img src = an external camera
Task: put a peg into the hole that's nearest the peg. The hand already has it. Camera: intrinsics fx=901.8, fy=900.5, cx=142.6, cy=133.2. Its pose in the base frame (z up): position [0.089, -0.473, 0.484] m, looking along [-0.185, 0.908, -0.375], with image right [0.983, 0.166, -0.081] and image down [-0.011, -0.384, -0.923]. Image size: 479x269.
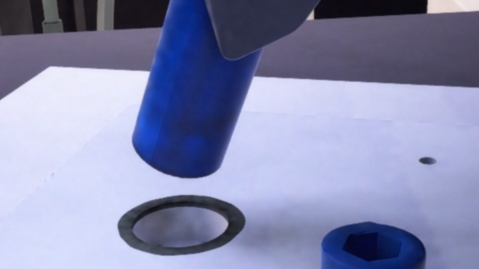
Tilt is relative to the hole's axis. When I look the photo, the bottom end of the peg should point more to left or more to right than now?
right
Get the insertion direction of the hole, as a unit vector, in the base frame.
[0.00, 0.00, -1.00]
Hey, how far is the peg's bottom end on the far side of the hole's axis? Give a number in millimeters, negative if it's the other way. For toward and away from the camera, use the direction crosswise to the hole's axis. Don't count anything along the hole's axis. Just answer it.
0
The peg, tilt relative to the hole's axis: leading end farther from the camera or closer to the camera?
Farther
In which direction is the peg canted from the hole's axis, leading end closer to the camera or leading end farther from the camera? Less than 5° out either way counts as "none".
Farther
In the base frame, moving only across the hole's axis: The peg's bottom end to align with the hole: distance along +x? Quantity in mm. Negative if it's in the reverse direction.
0
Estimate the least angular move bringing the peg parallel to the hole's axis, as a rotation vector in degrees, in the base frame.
[-11, -20, 0]
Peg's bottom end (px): [176, 149]
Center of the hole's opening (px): [179, 223]
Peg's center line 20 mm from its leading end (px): [208, 51]
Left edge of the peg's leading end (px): [131, 141]
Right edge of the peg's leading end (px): [222, 157]
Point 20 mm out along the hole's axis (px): [172, 117]
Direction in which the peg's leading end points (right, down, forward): [-0.23, 0.78, 0.58]
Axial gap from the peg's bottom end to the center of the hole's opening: 14 mm
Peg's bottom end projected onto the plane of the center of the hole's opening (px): [182, 223]
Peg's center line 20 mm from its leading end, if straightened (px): [168, 36]
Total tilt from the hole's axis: 23°
